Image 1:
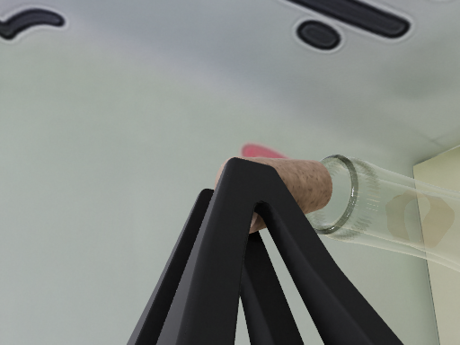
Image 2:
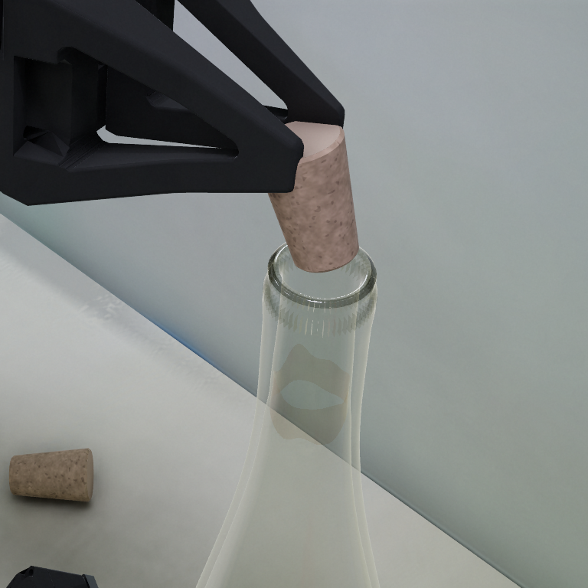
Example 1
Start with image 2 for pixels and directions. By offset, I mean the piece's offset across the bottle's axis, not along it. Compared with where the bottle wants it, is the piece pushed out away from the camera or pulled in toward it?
Pulled in
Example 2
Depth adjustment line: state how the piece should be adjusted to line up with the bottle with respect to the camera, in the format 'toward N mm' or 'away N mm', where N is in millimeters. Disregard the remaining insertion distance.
away 1.6 mm
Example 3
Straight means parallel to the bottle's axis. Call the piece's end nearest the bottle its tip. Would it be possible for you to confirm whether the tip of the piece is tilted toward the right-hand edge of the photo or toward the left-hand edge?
It is tilted toward the right-hand edge.
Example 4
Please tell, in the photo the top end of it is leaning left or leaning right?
left
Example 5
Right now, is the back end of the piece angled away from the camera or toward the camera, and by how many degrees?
Away from the camera, 10 degrees
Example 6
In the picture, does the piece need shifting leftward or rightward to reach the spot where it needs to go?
It needs shifting leftward.
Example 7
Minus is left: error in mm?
0.8 mm
